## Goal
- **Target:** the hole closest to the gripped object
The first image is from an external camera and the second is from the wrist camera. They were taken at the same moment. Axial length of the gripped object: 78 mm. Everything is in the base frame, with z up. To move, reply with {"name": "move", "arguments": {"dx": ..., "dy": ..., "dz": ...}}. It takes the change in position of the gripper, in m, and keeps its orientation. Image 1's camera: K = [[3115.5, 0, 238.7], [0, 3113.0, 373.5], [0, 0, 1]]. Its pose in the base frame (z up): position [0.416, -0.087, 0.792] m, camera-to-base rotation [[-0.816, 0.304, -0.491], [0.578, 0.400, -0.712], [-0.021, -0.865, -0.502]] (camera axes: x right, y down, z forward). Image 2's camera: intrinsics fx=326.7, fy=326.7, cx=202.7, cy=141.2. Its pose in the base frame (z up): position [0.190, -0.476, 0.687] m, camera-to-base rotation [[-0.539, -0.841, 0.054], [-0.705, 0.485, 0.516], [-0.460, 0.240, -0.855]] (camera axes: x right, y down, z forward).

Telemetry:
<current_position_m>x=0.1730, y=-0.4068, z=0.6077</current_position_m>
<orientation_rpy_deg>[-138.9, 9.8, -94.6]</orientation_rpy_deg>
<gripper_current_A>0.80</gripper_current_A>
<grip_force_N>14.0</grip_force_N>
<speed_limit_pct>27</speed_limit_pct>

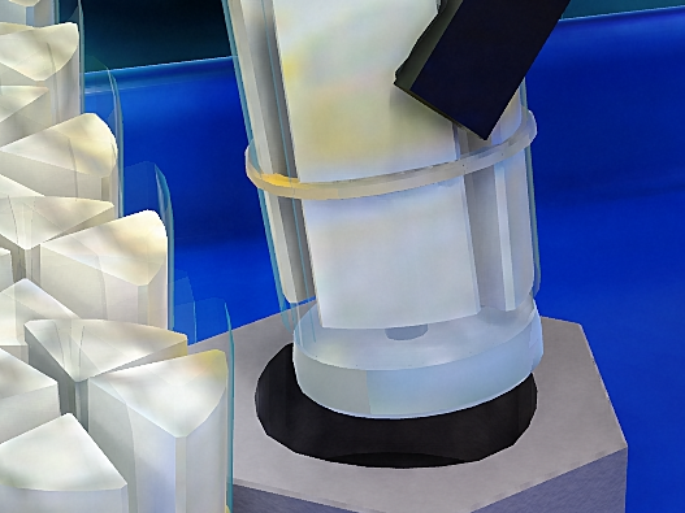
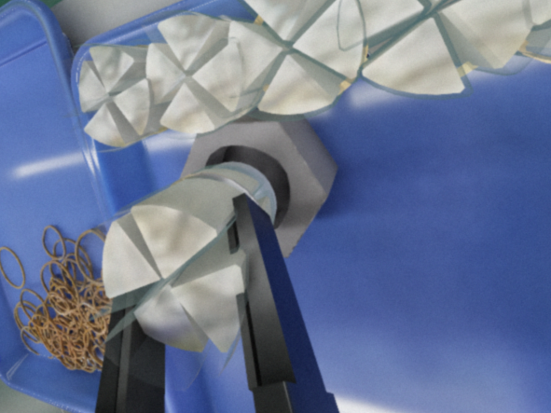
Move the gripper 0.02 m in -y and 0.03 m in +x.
{"name": "move", "arguments": {"dx": 0.0300, "dy": -0.0200, "dz": 0.0000}}
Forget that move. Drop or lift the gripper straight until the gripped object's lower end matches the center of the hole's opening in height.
{"name": "move", "arguments": {"dx": 0.0000, "dy": 0.0000, "dz": -0.0050}}
